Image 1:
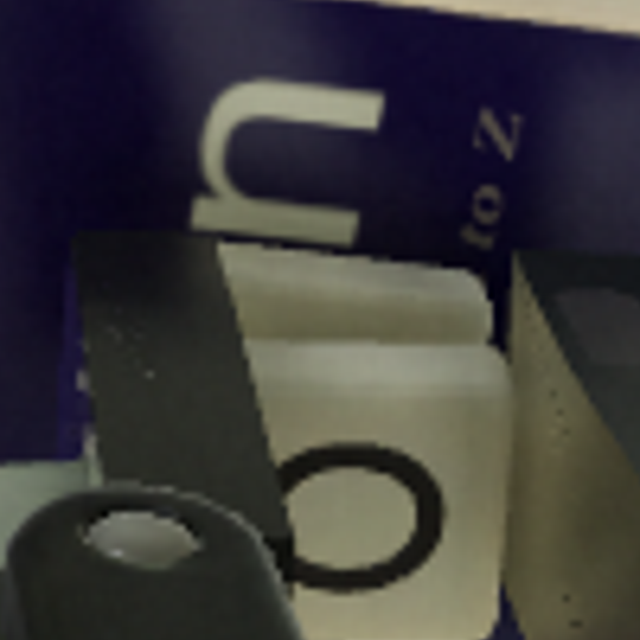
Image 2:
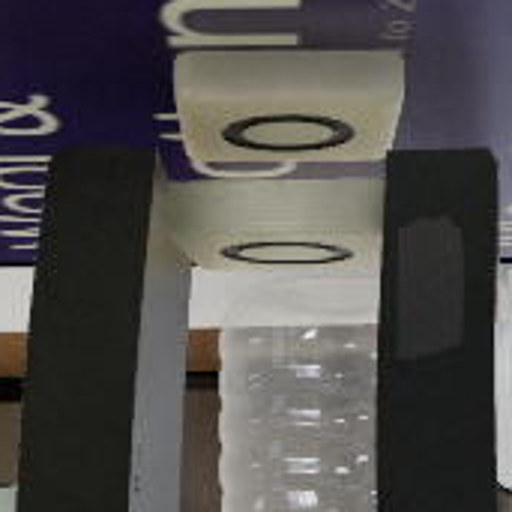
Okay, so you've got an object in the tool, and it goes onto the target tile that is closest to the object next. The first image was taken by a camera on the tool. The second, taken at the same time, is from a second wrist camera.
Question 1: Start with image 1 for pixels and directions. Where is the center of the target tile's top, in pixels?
(323, 421)

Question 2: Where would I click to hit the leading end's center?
(339, 475)

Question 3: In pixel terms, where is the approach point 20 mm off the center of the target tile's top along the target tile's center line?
(379, 612)

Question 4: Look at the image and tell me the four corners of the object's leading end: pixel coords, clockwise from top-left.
(188, 338), (508, 341), (483, 607), (176, 604)

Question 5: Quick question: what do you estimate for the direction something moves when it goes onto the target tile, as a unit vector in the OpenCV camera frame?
[-0.03, -0.31, 0.95]

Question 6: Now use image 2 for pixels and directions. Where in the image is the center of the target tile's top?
(288, 133)

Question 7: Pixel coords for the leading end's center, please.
(288, 204)

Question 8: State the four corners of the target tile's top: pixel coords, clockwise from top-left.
(171, 99), (407, 97), (390, 163), (185, 165)

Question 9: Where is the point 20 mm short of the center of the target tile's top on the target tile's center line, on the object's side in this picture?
(291, 358)

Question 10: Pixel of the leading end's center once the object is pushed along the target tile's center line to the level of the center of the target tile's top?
(287, 132)

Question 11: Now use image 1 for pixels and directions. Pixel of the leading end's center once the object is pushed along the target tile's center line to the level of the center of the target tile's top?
(322, 418)

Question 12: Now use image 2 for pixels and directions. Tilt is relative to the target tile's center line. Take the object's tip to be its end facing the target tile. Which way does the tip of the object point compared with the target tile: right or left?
Right

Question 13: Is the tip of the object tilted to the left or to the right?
The tip is tilted to the right.

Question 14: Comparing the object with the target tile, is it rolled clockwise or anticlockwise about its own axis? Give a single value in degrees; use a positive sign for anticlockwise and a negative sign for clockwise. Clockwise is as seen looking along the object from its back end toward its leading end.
+7.8

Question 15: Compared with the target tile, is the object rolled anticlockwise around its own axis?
yes

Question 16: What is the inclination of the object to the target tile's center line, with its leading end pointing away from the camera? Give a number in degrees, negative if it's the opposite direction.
-2.5

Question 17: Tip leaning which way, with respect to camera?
Toward the camera.

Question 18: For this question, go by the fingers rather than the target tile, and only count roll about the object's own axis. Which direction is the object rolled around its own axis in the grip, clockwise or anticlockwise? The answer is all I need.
anticlockwise

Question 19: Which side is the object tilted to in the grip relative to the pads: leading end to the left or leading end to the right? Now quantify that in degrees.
right, 0.2°

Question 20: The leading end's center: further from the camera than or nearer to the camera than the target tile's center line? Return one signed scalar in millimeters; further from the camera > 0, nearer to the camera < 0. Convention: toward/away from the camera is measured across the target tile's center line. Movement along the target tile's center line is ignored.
-0.2

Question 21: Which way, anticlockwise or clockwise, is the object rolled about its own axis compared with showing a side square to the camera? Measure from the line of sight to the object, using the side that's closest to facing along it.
anticlockwise
